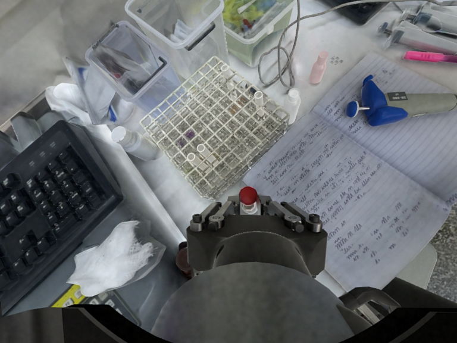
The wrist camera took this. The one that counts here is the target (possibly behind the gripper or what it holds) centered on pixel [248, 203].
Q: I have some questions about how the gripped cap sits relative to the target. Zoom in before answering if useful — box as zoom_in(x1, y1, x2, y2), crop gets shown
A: zoom_in(210, 160, 310, 260)
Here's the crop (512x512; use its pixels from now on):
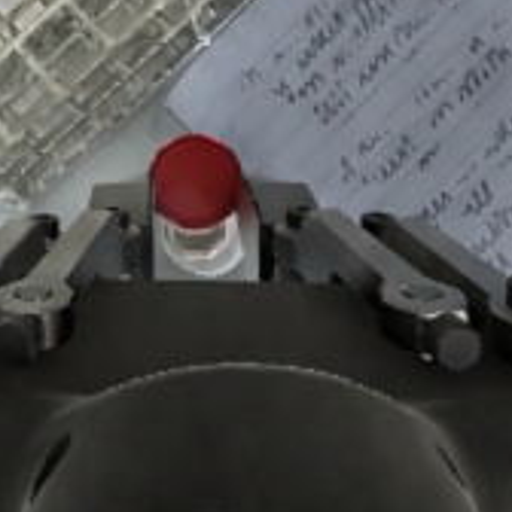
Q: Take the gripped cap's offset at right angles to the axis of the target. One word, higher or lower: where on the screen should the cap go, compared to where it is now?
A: lower
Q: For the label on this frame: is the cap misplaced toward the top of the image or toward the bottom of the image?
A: Top
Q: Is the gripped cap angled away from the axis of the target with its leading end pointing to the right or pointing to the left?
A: left
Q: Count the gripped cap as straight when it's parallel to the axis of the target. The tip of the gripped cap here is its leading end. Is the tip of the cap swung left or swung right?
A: It's swung left.
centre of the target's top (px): (194, 224)
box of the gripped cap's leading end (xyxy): [148, 142, 240, 234]
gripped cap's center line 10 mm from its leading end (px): (194, 182)
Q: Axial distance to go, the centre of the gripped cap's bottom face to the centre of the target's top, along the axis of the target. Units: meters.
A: Can't tell exactly from nearly end-on: roughly 0.0140 to 0.0400 m. A side view would settle it.
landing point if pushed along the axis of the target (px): (200, 196)
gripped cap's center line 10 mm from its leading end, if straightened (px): (190, 182)
